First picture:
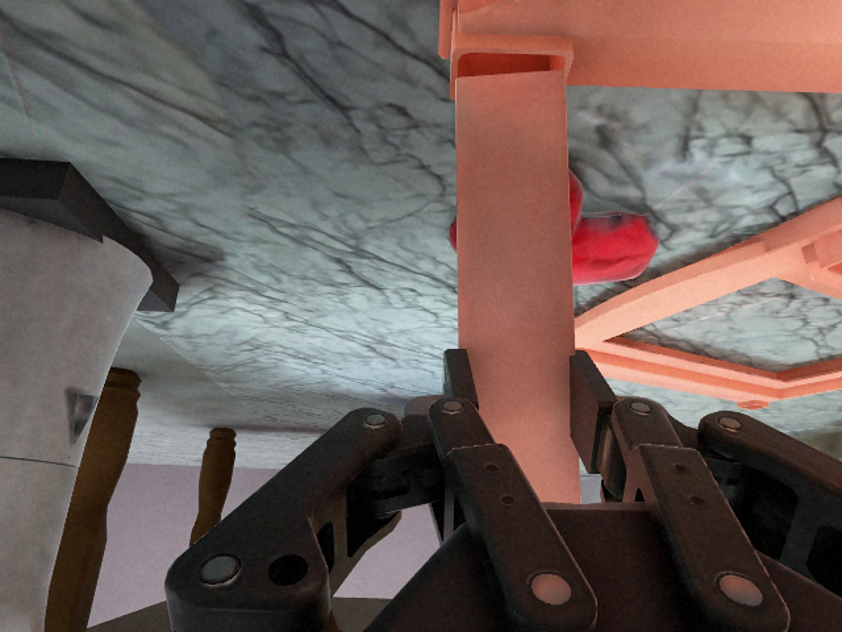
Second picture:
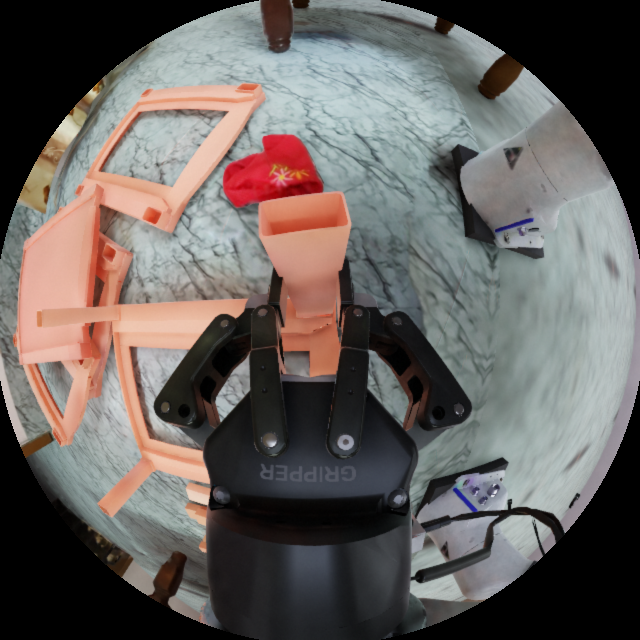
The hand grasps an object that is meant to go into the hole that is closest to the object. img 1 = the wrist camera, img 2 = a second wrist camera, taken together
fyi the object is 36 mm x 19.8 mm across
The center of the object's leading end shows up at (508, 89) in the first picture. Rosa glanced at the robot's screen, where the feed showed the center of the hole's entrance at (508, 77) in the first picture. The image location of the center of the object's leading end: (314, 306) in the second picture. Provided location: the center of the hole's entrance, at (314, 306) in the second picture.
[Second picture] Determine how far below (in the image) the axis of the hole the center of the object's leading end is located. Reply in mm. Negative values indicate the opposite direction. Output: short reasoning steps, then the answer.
Leading end at (314, 306), hole at (314, 306)
Gap along the axis ≈ 5.3 mm
Pushed straight in, it lands at (314, 306)
Its miss has a component of 0.4 px toward the top of the picture
Scale that way ≈ 0.93 px/mm
Offset = 0.4 / 0.93 = 0.4 mm
Answer: -0.4

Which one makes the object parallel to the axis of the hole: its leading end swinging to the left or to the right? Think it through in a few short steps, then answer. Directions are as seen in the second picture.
Leading end at (314, 306)
50 mm back along its center line: (313, 292)
If it were straight, that would be at (315, 307)
The difference has a component of 2.3 px to the left
At about 1.2 px/mm, that's 2.3 / 1.2 = 1.9 mm
Its rear end leans asin(1.9 / 50) = 2° that way, so its leading end points to the right
Answer: left

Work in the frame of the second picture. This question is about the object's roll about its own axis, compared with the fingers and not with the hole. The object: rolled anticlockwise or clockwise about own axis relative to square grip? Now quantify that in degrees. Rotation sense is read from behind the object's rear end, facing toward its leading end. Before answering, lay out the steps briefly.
Across its leading end, its midline runs from (298, 308) to (331, 304)
Square in the fingers, that would run from (297, 306) to (332, 306)
So it's rolled about 8° anticlockwise
Answer: anticlockwise, 8°

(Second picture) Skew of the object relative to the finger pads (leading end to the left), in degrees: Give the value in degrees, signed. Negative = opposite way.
-1

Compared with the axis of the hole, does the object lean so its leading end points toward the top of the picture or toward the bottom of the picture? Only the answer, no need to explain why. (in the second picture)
down

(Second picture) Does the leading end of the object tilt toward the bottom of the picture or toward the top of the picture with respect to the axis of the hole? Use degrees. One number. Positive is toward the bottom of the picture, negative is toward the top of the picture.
14

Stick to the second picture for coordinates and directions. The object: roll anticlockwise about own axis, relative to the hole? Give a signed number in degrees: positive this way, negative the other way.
7

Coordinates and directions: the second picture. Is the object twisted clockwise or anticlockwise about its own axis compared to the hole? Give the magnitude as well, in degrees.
anticlockwise, 7°
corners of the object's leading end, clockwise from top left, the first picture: (454, 77), (565, 69), (557, 101), (457, 107)
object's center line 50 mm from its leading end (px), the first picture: (511, 230)
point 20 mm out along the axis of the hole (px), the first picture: (510, 122)
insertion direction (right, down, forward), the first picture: [0.03, -0.93, 0.36]
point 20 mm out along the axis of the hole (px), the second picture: (314, 307)
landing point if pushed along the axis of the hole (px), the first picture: (508, 78)
